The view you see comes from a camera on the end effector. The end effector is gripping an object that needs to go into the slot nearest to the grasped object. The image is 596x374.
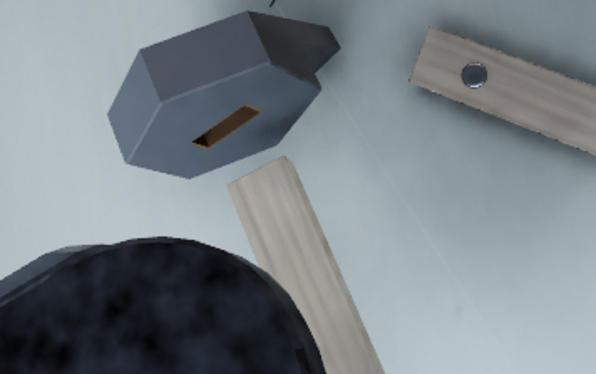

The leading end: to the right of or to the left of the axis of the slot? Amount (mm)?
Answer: Right, 3.2 mm
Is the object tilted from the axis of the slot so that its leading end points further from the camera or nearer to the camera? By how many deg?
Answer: 0°
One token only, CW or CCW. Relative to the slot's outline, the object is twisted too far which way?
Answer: CW
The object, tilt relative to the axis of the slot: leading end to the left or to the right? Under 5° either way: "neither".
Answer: neither
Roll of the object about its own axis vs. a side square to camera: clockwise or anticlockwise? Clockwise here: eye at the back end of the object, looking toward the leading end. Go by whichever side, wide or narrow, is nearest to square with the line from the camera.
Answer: Anticlockwise
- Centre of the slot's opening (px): (226, 127)
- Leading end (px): (259, 173)
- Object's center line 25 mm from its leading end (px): (295, 259)
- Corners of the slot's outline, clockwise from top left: (191, 142), (244, 105), (260, 112), (208, 147)
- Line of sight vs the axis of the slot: 64°
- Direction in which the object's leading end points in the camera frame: [-0.38, -0.87, 0.32]
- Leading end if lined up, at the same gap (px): (246, 175)
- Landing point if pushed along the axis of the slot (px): (238, 125)
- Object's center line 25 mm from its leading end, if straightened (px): (296, 259)
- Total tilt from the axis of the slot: 1°
